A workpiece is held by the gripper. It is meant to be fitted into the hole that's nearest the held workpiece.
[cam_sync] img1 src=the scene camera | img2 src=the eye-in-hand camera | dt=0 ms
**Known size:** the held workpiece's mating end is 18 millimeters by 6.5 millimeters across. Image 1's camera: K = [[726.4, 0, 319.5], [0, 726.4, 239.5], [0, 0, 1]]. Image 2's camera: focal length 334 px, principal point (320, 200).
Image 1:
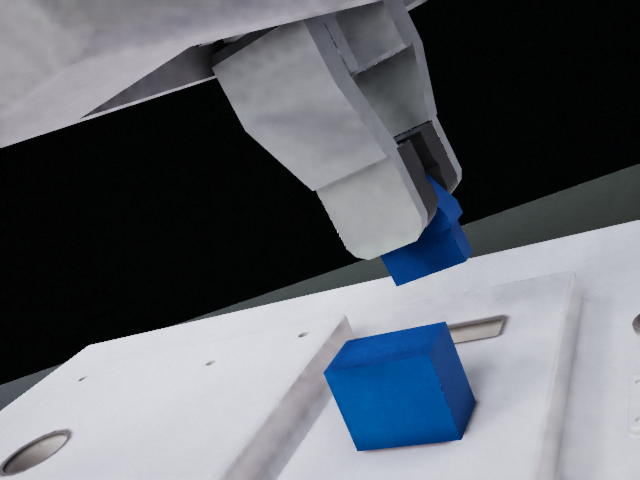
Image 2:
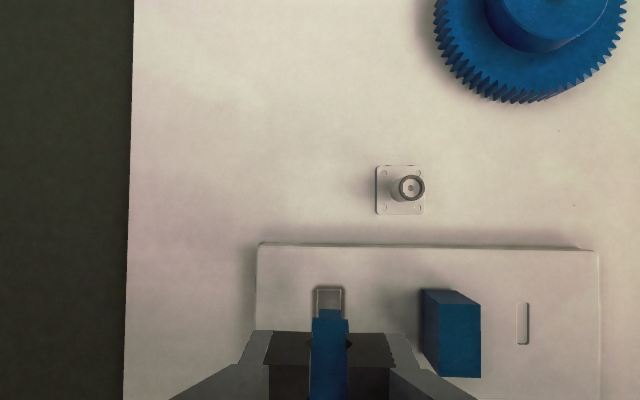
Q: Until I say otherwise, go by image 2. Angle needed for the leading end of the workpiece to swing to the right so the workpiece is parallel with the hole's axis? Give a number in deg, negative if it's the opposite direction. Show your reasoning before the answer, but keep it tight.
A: Leading end at (329, 338)
20 mm back along its center line: (329, 383)
If it were straight, that would be at (331, 372)
The difference has a component of 1.6 px to the left
At about 4.34 px/mm, that's 1.6 / 4.34 = 0.4 mm
Its tail end leans asin(0.4 / 20) = 1° that way, so its leading end points to the right
Answer: -1

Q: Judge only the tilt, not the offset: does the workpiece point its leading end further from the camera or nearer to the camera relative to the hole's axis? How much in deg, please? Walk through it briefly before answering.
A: If it were straight, the workpiece would be seen about 21° from end-on
It's seen about 28° from end-on
Its tail end leans 28 - 21 = 7° further from the camera, so its leading end points nearer to the camera
Answer: nearer, 7 degrees

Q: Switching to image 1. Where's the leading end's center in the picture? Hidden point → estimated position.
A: (434, 269)

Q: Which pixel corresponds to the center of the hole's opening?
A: (458, 333)

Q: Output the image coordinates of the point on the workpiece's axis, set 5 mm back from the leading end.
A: (424, 249)

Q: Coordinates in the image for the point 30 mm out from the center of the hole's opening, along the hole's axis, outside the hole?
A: (414, 215)

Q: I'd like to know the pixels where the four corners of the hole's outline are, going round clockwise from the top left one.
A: (423, 332), (504, 317), (497, 334), (413, 349)

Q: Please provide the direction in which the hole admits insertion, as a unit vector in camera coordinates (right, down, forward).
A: [0.37, 0.90, 0.22]

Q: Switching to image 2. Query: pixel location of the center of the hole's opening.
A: (328, 318)

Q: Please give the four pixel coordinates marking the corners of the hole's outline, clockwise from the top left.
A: (316, 288), (341, 289), (341, 349), (315, 348)

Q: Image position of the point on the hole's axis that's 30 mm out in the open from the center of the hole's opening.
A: (330, 359)

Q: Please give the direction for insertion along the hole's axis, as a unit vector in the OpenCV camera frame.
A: [0.02, 0.02, 1.00]

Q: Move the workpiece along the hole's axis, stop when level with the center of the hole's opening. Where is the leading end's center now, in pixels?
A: (329, 319)

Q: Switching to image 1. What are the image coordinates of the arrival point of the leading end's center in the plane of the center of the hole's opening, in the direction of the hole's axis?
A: (458, 333)
